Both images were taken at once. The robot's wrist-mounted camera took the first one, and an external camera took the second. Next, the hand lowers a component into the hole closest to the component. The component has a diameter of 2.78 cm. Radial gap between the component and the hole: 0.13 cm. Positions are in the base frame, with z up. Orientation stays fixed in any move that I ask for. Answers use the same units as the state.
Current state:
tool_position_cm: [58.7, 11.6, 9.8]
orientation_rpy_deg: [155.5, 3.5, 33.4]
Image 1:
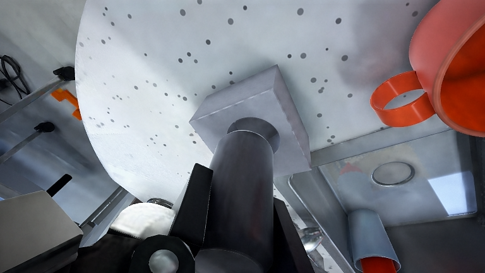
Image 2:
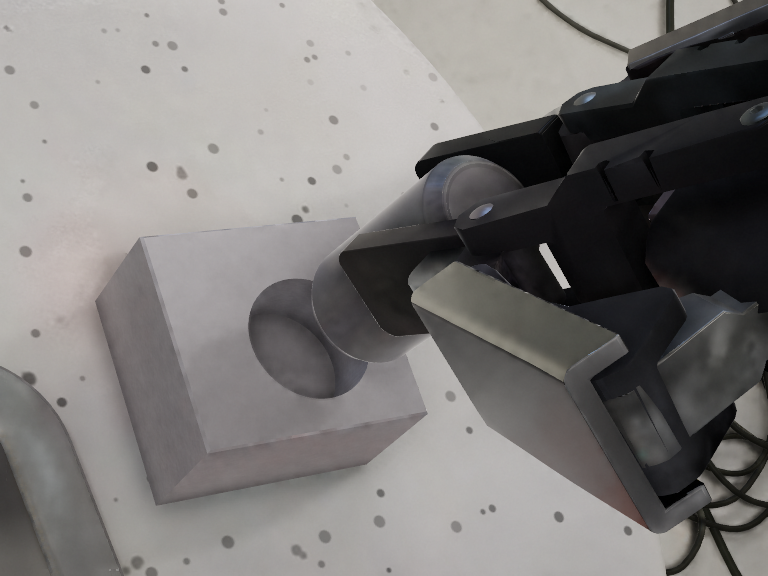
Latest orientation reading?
[155.5, 3.5, 33.4]

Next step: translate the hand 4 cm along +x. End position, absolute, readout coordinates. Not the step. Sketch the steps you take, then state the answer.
Now at [58.7, 11.6, 9.8]
Move by [4.0, 0.0, 0.0]
x: 58.7 + 4.0 = 62.7
y: 11.6 + 0.0 = 11.6
z: 9.8 + 0.0 = 9.8
Answer: [62.7, 11.6, 9.8]
